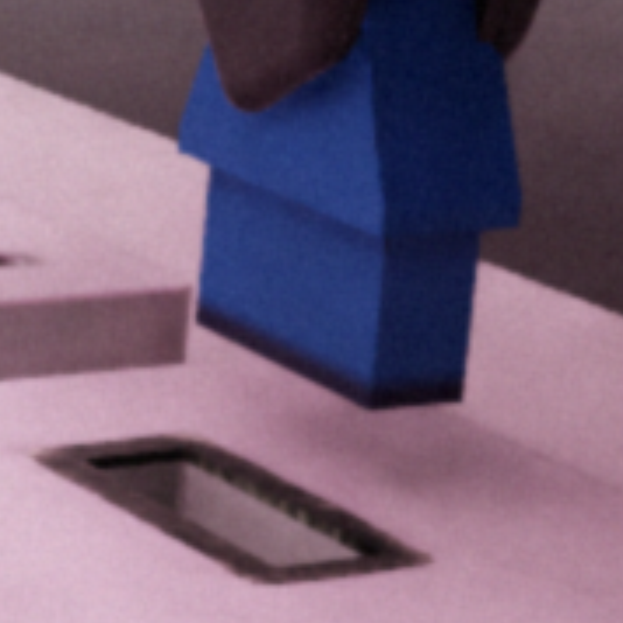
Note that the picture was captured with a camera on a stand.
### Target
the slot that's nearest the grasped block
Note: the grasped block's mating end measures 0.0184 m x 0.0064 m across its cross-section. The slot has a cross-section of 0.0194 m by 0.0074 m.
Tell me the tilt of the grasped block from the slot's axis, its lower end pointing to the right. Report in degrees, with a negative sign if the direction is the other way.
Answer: 0

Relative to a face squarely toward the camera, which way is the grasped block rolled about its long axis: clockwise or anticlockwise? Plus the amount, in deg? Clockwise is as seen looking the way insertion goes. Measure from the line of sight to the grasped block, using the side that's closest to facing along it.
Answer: 35° anticlockwise

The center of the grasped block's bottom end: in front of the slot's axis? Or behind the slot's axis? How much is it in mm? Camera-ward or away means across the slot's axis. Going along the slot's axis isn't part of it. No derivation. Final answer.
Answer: 11.7 mm behind

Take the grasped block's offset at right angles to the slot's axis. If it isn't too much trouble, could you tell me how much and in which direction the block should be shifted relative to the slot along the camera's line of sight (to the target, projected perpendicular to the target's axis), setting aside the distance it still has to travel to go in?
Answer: 11.7 mm toward the camera
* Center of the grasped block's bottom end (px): [324, 360]
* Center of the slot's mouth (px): [227, 504]
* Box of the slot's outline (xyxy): [78, 447, 386, 568]
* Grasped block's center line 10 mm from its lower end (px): [341, 194]
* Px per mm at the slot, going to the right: 18.1
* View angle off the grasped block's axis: 74°
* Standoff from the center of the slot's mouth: 5.6 mm
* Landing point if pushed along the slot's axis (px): [314, 452]
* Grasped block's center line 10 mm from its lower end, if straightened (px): [342, 194]
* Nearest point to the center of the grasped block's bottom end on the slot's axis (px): [237, 407]
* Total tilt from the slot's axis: 1°
